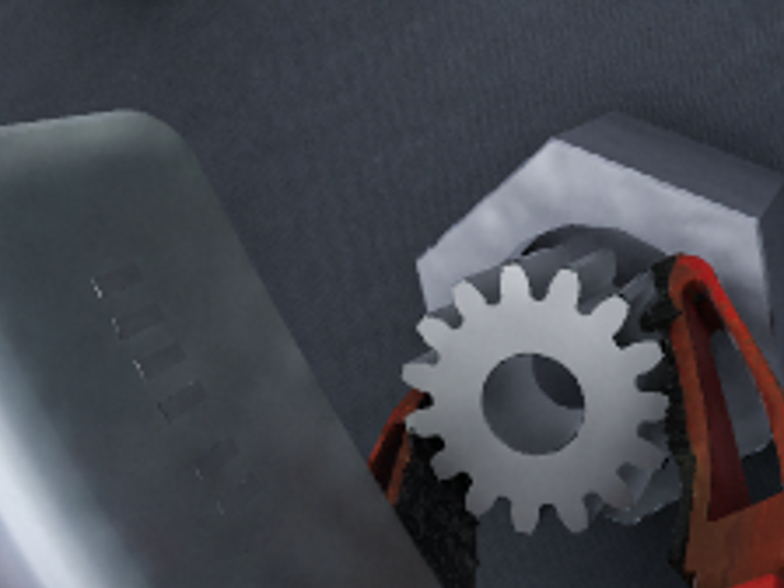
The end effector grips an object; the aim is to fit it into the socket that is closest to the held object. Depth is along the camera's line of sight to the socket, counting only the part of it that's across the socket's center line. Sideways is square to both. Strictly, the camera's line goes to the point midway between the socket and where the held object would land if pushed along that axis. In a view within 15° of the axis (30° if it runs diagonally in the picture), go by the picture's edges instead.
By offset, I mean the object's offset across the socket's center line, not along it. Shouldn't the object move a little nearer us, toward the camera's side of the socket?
Yes

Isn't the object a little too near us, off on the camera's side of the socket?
No

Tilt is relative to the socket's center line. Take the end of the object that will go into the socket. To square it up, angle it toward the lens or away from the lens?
Toward the lens

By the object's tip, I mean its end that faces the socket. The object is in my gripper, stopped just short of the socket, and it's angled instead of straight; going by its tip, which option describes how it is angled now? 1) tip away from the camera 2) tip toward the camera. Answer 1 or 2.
1
